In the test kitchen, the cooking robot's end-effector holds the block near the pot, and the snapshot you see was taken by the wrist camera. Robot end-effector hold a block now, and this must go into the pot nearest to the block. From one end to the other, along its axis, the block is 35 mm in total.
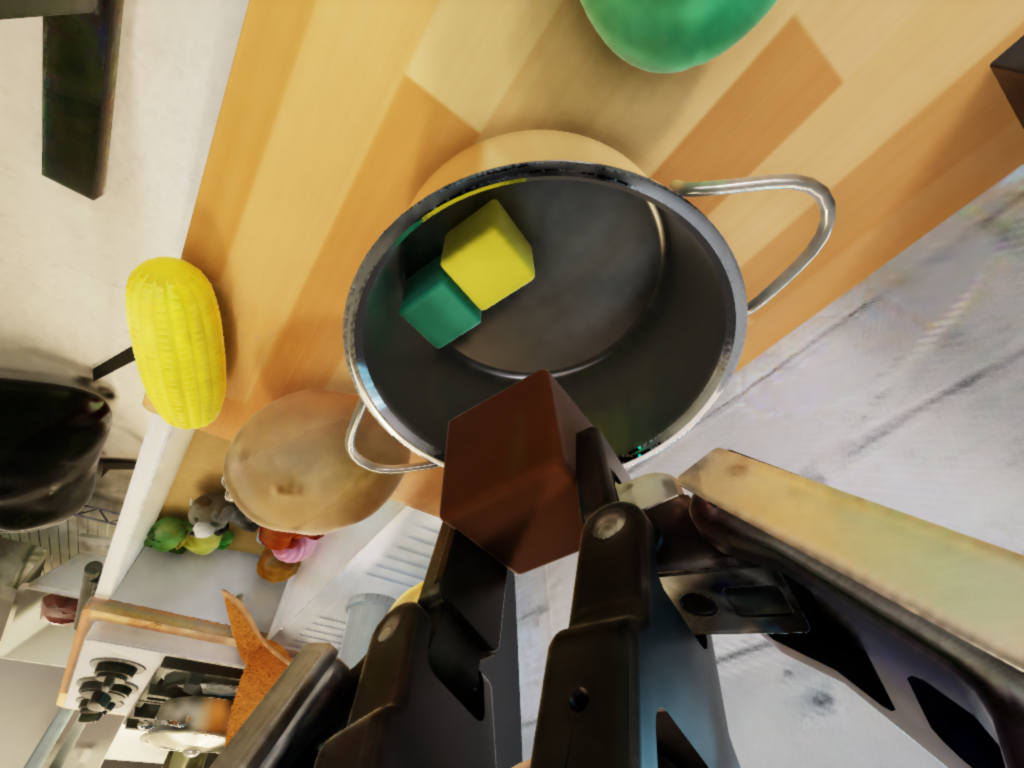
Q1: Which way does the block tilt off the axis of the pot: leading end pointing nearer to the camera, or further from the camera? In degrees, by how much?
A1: Further, 3°
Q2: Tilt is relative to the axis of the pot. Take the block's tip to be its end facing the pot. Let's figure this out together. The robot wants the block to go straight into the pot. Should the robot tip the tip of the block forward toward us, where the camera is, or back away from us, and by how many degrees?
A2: Forward toward us, 3 degrees.
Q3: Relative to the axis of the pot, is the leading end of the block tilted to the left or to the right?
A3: Left
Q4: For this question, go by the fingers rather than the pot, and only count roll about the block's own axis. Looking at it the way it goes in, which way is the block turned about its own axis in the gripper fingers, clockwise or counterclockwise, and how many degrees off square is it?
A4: 2° counterclockwise
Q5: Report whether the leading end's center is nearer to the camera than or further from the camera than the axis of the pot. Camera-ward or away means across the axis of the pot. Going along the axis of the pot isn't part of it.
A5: Further
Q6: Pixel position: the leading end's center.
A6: (526, 428)
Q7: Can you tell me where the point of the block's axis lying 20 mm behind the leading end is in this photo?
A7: (531, 479)
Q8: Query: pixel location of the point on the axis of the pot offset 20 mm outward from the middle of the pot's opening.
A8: (547, 412)
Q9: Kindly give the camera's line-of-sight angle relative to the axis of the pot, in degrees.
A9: 40°
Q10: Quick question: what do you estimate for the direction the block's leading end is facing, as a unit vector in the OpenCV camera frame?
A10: [-0.04, -0.62, 0.78]
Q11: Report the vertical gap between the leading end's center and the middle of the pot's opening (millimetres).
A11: 21.2 mm
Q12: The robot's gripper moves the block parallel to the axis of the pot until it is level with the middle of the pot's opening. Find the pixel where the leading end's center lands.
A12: (524, 382)
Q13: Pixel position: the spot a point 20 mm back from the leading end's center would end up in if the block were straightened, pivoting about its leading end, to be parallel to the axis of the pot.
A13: (529, 482)
